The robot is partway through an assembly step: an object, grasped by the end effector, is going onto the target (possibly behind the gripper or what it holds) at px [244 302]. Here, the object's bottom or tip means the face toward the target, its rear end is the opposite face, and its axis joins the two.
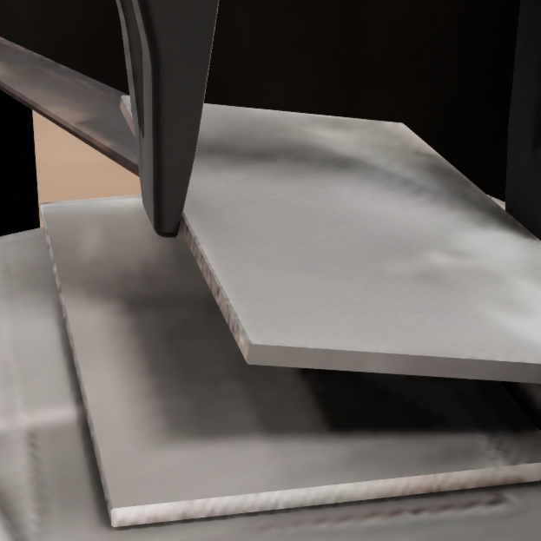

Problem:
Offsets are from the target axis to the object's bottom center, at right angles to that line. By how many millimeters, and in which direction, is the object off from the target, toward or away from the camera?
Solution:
5.1 mm away from the camera

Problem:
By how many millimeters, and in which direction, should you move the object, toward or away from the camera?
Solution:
5.1 mm toward the camera

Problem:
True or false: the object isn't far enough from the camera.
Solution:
False

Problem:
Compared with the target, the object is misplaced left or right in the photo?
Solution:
Right

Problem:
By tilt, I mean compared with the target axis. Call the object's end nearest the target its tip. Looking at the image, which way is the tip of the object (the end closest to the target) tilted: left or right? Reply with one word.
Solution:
left

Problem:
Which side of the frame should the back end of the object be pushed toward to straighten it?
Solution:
Left

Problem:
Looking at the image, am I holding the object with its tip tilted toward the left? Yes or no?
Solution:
Yes

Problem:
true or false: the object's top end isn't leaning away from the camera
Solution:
false
